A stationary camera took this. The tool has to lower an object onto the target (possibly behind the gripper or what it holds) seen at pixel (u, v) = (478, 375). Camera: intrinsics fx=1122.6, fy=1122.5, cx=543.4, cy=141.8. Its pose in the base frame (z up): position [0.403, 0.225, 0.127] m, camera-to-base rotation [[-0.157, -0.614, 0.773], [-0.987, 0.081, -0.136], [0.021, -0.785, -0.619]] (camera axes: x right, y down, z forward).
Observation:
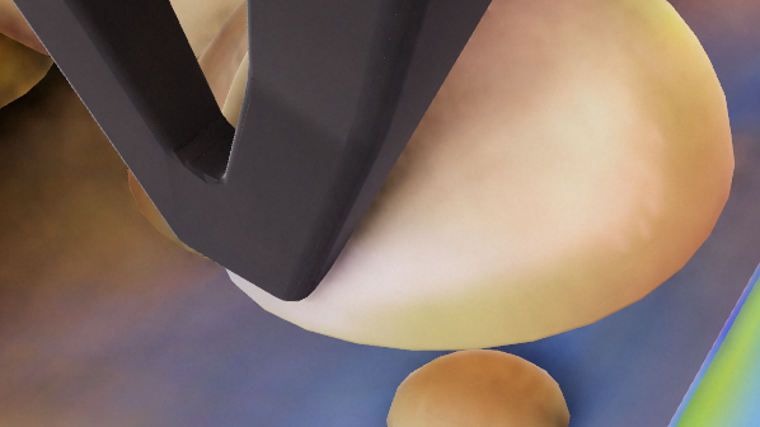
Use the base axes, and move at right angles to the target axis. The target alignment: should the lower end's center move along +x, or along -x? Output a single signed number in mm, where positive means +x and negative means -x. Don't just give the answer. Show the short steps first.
Move right ≈ 0.1 mm, along [-0.09, -1.00, 0.00]
Move to the far side ≈ -0.2 mm, along [1.00, -0.09, 0.00]
x: 0.1 × -0.09 + -0.2 × 1.0 = -0.2 mm
Final answer: -0.2

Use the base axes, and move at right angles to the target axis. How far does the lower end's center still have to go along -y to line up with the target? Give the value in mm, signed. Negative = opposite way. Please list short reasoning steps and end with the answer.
Move right ≈ 0.1 mm, along [-0.09, -1.00, 0.00]
Move to the far side ≈ -0.2 mm, along [1.00, -0.09, 0.00]
y: 0.1 × -1.0 + -0.2 × -0.09 = -0.1 mm
Final answer: 0.1

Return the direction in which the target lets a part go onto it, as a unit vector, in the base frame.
[0.00, 0.00, -1.00]

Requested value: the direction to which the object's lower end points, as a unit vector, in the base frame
[-0.07, -0.11, -0.99]

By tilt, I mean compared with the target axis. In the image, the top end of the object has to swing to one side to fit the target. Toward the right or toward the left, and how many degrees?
Toward the right, 6°

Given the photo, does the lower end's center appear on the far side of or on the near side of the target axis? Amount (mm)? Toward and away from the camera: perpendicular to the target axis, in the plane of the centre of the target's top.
Far side, 0.2 mm

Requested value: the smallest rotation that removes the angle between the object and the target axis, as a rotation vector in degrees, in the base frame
[6, -4, 0]

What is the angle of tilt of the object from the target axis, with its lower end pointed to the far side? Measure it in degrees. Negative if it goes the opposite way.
-3

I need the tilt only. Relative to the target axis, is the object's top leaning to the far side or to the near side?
Far side
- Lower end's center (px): (473, 167)
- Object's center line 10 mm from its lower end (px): (460, 89)
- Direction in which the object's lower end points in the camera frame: [0.10, 0.81, 0.57]

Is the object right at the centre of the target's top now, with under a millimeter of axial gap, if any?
No
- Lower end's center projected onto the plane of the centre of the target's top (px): (477, 374)
